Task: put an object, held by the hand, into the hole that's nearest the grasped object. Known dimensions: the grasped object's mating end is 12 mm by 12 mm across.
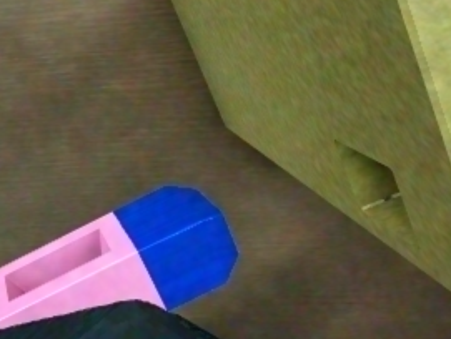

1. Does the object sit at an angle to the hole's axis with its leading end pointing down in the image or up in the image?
Up
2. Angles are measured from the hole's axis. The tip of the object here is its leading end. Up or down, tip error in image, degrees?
Up 4°
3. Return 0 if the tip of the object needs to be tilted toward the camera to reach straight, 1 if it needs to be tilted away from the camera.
0
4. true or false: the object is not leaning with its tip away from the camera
false
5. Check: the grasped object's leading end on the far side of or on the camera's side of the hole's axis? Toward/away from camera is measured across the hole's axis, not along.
Camera's side
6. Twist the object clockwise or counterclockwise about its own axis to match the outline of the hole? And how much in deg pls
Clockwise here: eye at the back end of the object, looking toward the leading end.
Counterclockwise, 7°
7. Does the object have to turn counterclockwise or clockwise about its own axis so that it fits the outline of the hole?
Counterclockwise
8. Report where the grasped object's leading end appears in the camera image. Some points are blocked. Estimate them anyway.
[218, 220]
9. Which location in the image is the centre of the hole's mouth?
[374, 191]
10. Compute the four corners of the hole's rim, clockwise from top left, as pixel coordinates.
[333, 139], [391, 168], [421, 251], [360, 209]
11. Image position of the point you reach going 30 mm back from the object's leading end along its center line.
[43, 306]
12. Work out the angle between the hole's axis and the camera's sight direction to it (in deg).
70°
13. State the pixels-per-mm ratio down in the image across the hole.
7.3
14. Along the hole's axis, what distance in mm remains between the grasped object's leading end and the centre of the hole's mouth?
22.6 mm
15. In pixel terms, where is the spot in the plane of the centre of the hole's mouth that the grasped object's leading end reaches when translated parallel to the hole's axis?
[367, 158]
